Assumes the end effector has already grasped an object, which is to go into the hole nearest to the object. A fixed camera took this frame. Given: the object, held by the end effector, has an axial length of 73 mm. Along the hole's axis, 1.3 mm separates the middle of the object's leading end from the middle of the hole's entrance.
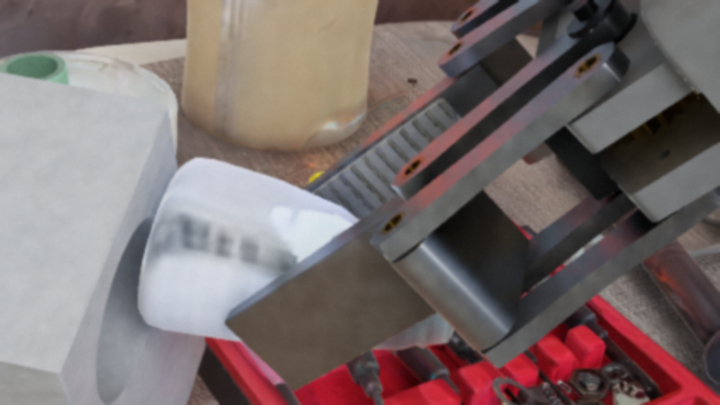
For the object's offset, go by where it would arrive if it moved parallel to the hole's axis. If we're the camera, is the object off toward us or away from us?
away from us
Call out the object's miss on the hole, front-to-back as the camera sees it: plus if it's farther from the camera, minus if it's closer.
+12.4 mm
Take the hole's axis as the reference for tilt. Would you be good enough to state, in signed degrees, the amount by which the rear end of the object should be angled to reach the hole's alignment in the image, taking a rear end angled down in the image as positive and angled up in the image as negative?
-4°
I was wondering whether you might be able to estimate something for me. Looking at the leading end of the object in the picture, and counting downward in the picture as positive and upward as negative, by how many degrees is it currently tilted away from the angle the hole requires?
-4°
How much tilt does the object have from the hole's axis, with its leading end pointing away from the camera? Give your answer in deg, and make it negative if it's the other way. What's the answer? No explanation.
-2
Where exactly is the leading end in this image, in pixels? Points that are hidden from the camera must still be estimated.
(166, 237)
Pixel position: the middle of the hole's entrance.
(131, 309)
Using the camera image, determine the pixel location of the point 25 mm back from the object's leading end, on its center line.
(265, 264)
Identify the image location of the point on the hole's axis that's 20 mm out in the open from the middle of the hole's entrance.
(215, 326)
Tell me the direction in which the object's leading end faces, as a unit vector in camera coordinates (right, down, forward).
[-0.96, -0.26, 0.06]
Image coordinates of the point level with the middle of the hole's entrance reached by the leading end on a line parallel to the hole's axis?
(161, 236)
